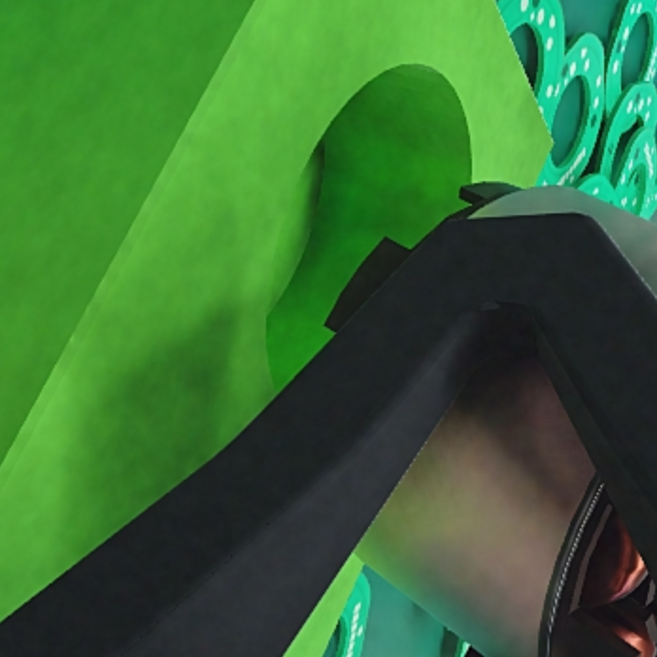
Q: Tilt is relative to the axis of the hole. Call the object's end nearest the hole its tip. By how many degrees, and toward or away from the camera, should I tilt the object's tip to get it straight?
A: 12 degrees, toward the camera.
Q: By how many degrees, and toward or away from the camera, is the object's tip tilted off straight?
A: 12 degrees, away from the camera.
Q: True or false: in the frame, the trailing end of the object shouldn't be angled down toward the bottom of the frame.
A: True
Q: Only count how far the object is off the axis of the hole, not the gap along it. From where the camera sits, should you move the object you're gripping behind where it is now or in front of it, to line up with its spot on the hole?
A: Behind
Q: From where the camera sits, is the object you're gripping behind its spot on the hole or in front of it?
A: In front
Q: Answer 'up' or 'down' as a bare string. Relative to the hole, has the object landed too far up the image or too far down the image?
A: down
